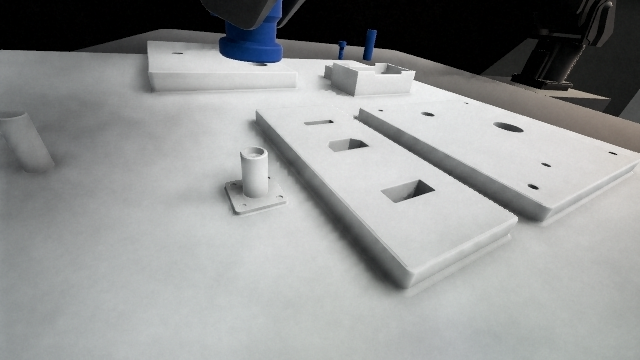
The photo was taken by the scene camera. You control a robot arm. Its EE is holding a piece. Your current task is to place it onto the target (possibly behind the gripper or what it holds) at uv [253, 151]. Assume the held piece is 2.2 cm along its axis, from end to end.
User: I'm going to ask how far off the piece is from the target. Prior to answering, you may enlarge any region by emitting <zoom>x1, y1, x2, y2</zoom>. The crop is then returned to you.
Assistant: <zoom>160, 20, 360, 220</zoom>
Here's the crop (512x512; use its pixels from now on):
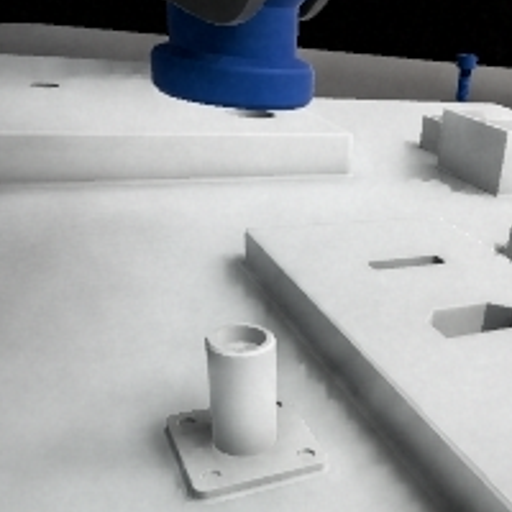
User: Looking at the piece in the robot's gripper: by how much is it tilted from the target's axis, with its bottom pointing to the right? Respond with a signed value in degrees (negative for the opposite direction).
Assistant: -1
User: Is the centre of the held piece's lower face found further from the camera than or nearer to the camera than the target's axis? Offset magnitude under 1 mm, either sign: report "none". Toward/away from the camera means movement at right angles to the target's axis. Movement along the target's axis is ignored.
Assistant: Nearer
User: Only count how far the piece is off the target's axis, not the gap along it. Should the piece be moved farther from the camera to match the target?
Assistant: Yes
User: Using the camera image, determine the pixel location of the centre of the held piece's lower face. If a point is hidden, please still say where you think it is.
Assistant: (235, 95)
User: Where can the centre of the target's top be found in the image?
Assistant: (240, 337)
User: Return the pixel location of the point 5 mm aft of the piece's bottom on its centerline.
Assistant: (234, 34)
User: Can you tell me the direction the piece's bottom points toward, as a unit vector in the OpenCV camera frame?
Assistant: [-0.13, 0.83, 0.54]
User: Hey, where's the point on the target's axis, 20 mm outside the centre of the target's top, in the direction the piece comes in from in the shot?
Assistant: (233, 167)
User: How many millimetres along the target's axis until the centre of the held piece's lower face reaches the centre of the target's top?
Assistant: 27.5 mm
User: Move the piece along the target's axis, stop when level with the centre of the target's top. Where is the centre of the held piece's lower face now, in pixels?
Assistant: (245, 351)
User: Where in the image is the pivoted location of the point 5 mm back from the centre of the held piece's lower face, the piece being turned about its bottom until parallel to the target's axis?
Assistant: (232, 34)
